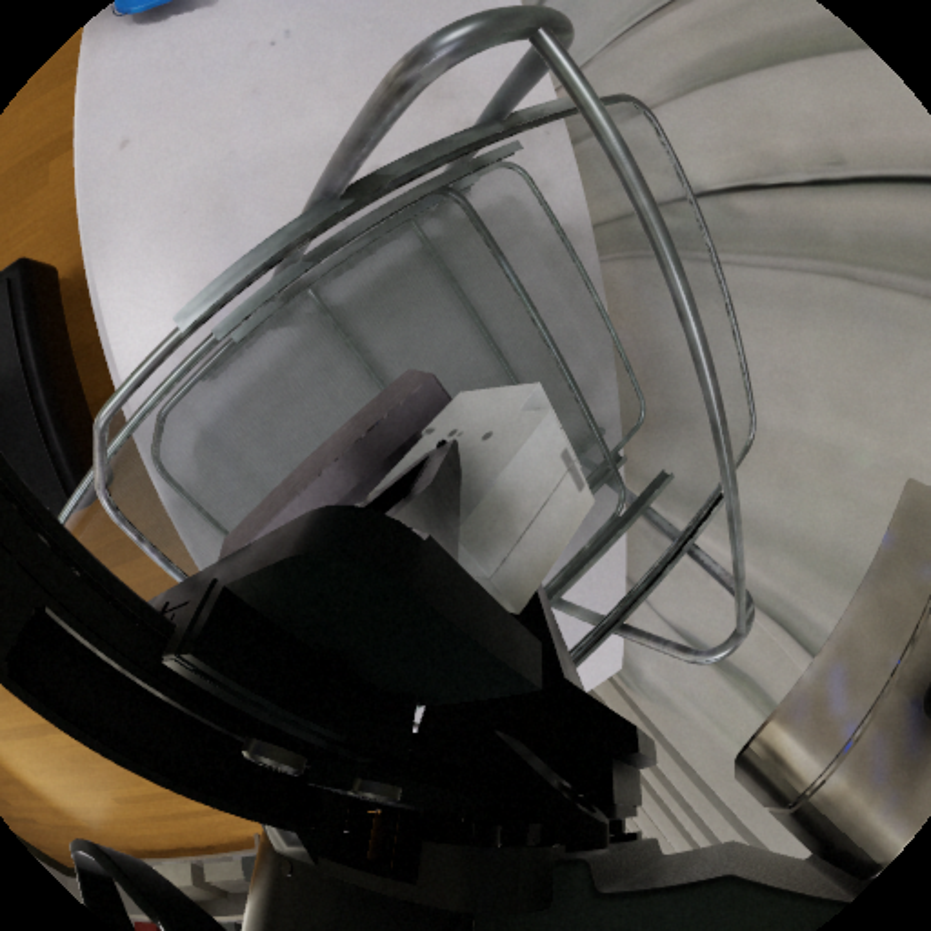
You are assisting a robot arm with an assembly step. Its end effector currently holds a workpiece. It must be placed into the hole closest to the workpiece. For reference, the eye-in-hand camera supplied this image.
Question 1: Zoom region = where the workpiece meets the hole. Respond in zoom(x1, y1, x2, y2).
zoom(190, 210, 630, 650)
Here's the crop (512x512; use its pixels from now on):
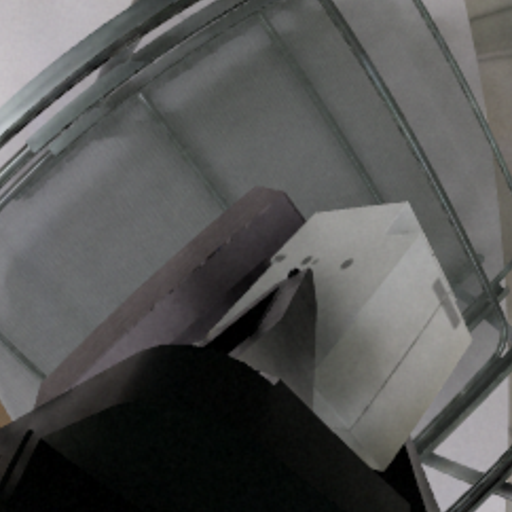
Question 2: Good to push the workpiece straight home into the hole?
Not yet. Swing the workpiece's tail end 11 degrees left and 8 degrees down in the image, pivoting on its leading end. Move the workpiece 17.1 mm left and 17.6 mm down in the image. Then push it straight in.
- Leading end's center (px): x=272, y=332
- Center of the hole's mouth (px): x=213, y=379
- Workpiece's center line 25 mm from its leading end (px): x=321, y=349
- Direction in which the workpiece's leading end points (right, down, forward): [-0.57, -0.12, 0.81]
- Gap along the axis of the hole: 10.8 mm
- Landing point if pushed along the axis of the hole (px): x=261, y=320
